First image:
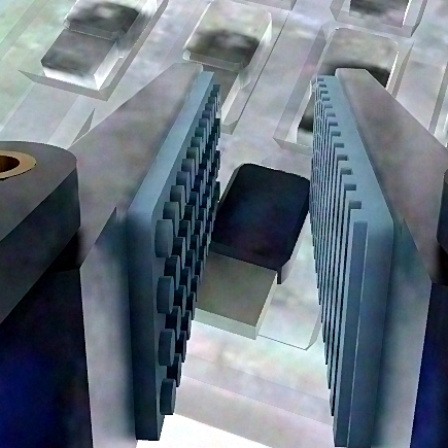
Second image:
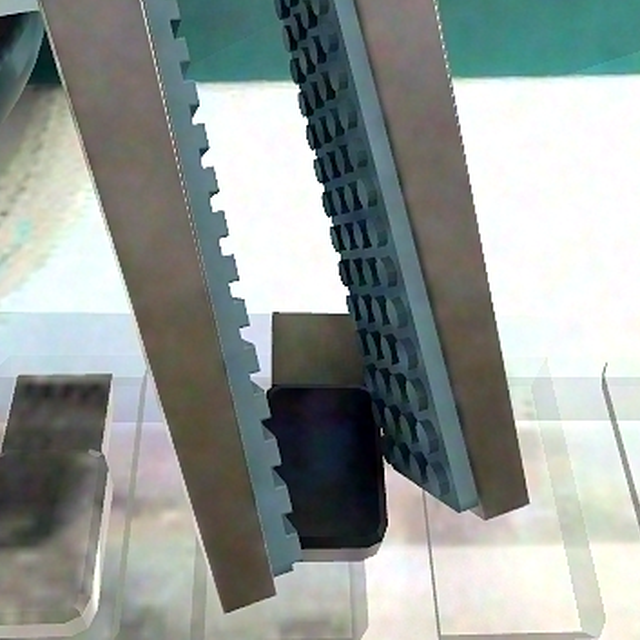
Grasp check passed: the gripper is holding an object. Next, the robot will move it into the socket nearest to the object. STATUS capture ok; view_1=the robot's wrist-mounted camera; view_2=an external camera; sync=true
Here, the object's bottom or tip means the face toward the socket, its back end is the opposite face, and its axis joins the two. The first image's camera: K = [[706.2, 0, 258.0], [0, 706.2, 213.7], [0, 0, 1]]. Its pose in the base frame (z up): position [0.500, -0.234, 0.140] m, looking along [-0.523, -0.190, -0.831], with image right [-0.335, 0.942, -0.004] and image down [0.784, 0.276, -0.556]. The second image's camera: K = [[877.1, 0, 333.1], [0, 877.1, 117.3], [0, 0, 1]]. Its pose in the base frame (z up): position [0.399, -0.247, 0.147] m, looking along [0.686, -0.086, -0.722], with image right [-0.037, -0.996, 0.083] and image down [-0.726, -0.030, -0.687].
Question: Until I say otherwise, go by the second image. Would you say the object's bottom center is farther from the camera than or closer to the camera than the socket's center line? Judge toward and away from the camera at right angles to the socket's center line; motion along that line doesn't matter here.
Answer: Farther
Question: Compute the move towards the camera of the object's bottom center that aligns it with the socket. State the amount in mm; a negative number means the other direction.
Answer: +6
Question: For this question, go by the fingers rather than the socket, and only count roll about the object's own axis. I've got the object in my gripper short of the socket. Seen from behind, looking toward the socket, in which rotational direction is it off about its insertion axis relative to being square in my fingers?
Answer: Clockwise
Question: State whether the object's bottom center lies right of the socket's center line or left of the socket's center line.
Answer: Right
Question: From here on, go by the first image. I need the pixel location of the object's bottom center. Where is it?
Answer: [250, 257]
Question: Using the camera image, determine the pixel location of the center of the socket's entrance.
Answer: [286, 243]
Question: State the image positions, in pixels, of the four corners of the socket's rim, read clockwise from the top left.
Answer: [265, 153], [368, 180], [312, 351], [194, 313]
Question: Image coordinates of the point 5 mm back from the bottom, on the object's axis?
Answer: [250, 240]
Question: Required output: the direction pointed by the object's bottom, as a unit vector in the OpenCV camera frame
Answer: [0.00, 0.59, 0.81]
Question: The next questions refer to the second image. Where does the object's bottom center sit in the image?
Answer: [317, 438]
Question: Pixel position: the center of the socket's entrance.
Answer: [280, 485]
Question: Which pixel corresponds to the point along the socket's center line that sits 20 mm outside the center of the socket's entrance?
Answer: [287, 413]
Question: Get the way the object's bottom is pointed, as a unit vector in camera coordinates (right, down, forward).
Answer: [-0.10, 0.66, 0.75]
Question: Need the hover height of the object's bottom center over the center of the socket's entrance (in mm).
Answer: 1 mm
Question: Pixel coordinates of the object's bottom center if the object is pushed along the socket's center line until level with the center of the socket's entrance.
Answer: [316, 442]
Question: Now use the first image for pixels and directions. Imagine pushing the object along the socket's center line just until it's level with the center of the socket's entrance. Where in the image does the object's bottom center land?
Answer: [250, 261]
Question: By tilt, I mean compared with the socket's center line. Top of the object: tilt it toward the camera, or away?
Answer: Toward
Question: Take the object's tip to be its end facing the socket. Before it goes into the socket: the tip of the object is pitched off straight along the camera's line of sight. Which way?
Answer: Toward the lens
